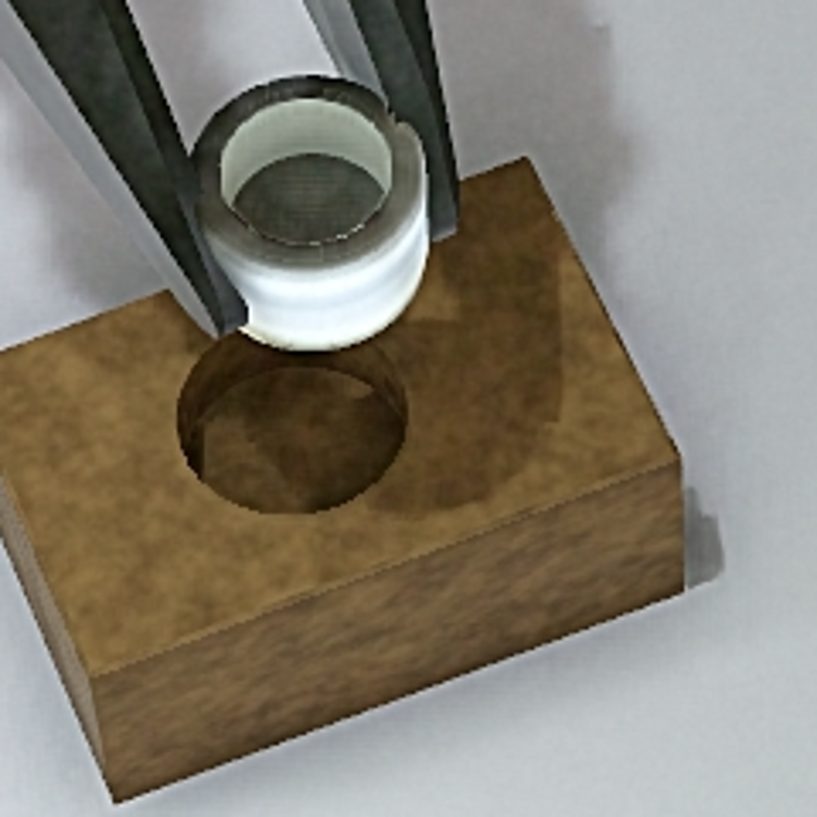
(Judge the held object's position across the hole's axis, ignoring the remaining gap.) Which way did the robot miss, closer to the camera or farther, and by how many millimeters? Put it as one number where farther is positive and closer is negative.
-4.8 mm
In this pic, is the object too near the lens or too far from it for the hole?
Too near
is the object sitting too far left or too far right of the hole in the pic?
too far right
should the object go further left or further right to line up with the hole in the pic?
further left
